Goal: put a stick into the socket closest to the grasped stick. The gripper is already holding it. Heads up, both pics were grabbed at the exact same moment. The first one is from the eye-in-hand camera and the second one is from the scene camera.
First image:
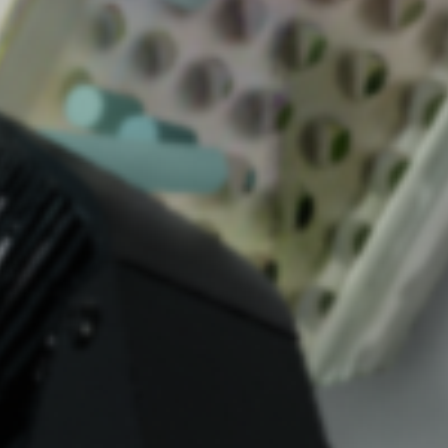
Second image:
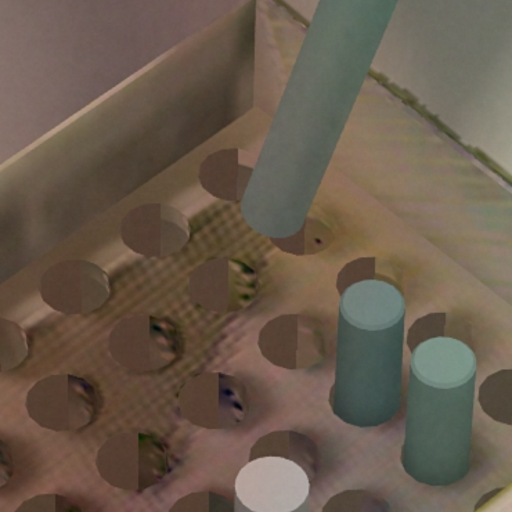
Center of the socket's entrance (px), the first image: [232, 177]
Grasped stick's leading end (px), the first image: [209, 170]
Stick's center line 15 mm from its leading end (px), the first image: [157, 166]
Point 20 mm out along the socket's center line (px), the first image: [193, 168]
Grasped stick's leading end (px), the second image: [271, 214]
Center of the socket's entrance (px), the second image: [293, 341]
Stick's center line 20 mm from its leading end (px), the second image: [313, 110]
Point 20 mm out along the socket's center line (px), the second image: [297, 236]
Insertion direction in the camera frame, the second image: [-0.08, 0.64, 0.77]
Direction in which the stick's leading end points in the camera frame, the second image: [-0.31, 0.59, 0.74]
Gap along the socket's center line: 22.1 mm
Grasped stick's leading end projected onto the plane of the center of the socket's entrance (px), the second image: [267, 330]
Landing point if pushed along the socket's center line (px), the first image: [250, 180]

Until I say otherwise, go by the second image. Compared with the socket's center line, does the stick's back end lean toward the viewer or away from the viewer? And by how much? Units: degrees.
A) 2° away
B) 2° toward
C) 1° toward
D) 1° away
B

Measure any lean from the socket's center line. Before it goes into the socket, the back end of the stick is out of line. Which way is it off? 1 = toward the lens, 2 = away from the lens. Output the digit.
1

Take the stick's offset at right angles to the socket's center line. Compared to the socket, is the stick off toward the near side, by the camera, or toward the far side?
Toward the far side, 1.6 mm.
